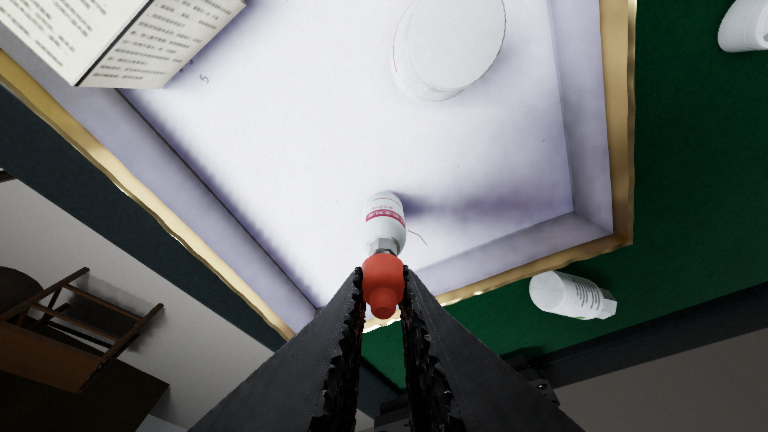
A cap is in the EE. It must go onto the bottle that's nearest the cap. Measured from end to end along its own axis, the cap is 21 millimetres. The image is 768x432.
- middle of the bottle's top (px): [382, 260]
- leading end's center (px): [382, 270]
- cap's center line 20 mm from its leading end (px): [383, 310]
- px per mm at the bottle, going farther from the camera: 1.6
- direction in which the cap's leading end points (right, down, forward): [-0.01, -0.48, 0.87]
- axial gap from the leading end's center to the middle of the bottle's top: 13 mm
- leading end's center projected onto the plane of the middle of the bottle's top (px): [382, 251]
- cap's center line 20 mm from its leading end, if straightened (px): [383, 309]

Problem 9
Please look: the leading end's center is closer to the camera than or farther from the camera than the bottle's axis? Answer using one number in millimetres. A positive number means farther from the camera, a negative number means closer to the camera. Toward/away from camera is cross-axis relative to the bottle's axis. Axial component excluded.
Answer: -5

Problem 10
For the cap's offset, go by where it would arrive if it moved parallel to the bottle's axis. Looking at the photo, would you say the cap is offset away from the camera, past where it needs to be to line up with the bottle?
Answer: No

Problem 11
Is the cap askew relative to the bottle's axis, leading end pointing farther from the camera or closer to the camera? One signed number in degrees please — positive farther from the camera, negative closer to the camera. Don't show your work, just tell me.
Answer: -1
